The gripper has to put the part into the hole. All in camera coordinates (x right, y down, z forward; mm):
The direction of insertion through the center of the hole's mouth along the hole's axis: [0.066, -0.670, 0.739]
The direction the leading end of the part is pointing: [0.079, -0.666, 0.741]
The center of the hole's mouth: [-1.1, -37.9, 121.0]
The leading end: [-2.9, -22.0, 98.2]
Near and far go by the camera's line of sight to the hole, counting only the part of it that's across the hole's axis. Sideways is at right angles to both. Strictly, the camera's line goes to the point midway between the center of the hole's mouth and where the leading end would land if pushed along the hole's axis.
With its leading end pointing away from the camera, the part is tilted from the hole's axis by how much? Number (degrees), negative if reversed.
0
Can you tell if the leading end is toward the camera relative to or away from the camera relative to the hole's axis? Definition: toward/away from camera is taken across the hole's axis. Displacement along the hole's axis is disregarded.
Toward
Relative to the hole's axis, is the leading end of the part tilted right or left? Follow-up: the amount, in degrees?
Right, 1°
